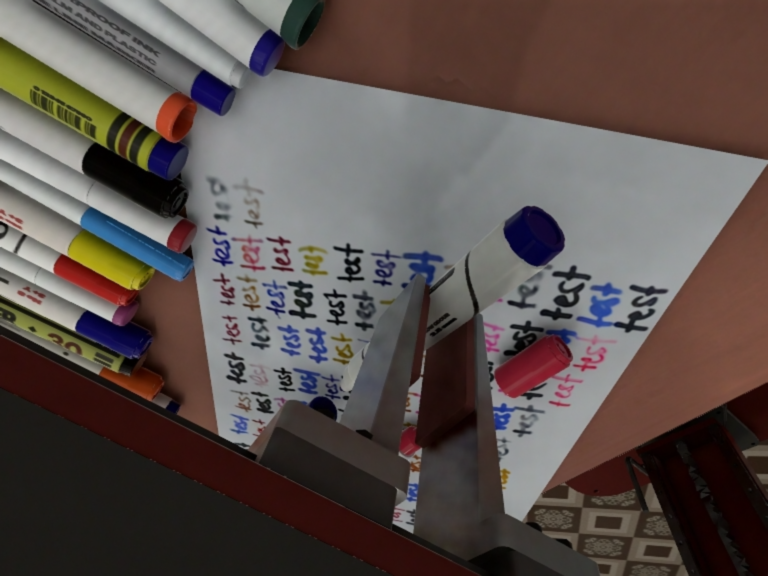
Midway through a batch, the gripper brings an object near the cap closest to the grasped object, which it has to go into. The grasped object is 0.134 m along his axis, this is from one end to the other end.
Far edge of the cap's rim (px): (332, 404)
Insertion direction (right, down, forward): [-0.61, 0.58, 0.54]
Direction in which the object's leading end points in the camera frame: [-0.46, 0.48, 0.75]
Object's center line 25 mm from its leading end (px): (362, 372)
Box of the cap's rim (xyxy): [312, 398, 335, 423]

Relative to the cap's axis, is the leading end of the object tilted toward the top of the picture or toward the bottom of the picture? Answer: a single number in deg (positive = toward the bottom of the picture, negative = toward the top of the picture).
0

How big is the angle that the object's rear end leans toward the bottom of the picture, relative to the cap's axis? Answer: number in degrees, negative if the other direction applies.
0
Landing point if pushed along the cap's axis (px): (323, 403)
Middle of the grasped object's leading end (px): (340, 389)

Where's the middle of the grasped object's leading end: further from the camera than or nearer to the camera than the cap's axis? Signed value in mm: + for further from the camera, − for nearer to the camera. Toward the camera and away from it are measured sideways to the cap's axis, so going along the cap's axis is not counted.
1.8

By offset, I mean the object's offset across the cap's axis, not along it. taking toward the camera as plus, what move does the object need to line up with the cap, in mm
+1.8 mm

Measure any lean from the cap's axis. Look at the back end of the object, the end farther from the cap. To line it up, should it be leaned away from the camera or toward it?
Away

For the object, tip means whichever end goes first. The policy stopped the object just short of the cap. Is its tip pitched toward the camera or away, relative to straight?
Its tip is pitched away from the camera.
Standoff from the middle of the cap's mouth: 16.4 mm
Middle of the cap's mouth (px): (324, 410)
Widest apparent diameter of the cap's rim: 27 px
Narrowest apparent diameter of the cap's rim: 21 px

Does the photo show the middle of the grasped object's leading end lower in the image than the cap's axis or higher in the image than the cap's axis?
Higher

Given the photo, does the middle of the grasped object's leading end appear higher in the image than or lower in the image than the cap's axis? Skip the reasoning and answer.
Higher
